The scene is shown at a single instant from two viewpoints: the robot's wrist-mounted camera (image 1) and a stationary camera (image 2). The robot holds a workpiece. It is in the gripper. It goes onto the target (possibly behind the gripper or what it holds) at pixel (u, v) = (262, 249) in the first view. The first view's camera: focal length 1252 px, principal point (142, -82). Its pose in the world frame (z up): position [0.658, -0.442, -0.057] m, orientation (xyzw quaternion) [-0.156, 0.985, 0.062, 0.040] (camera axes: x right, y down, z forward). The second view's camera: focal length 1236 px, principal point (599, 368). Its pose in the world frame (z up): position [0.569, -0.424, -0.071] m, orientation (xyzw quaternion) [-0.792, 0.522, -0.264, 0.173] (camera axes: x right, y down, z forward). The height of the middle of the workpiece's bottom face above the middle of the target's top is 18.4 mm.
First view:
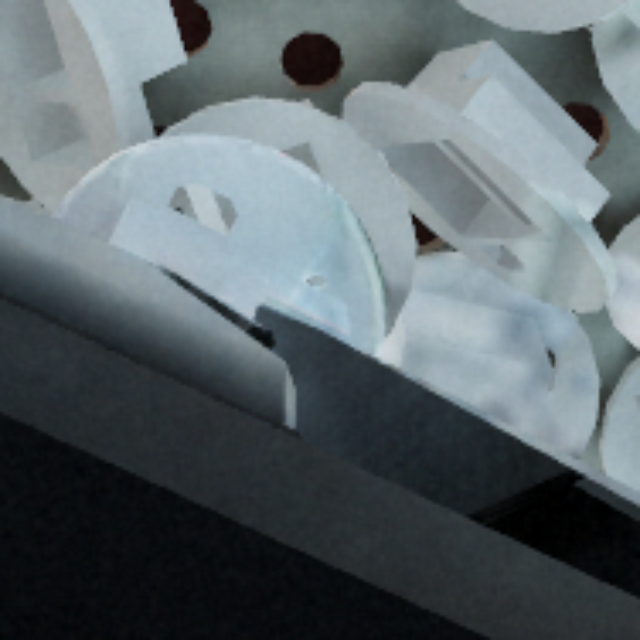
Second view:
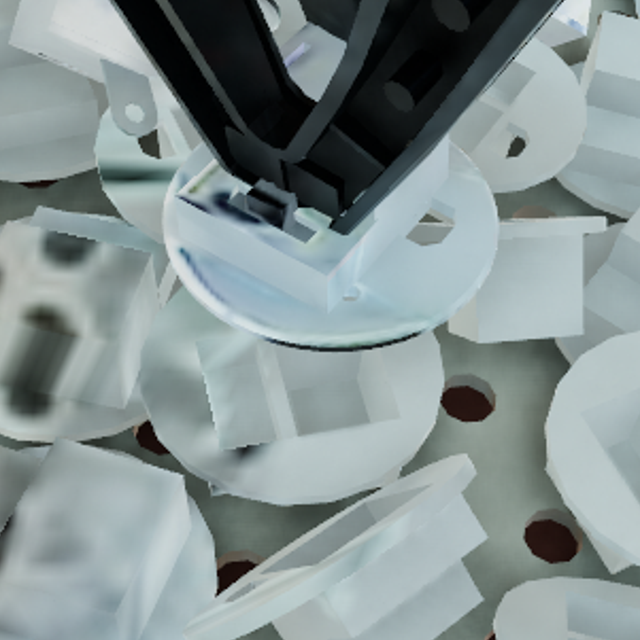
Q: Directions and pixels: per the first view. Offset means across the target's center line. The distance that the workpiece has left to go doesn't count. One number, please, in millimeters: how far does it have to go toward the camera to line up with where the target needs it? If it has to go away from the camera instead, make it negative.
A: -2.1 mm

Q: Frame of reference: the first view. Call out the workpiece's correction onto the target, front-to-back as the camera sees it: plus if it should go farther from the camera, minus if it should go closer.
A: +2.1 mm

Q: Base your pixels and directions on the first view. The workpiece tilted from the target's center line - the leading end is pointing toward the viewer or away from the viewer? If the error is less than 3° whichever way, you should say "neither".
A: Toward

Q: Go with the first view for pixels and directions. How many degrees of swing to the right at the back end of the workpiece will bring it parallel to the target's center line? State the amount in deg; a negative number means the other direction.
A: 0.9
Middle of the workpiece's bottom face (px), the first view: (207, 294)
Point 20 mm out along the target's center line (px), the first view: (261, 327)
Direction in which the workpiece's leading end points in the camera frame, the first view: [0.12, -0.18, 0.98]
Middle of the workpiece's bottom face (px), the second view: (335, 231)
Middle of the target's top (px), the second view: (296, 366)
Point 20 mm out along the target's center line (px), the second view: (304, 256)
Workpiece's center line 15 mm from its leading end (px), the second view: (335, 125)
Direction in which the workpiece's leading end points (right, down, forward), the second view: [-0.17, 0.58, 0.80]
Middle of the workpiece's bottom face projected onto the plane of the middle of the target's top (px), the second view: (324, 332)
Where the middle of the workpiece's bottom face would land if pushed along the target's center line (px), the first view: (215, 226)
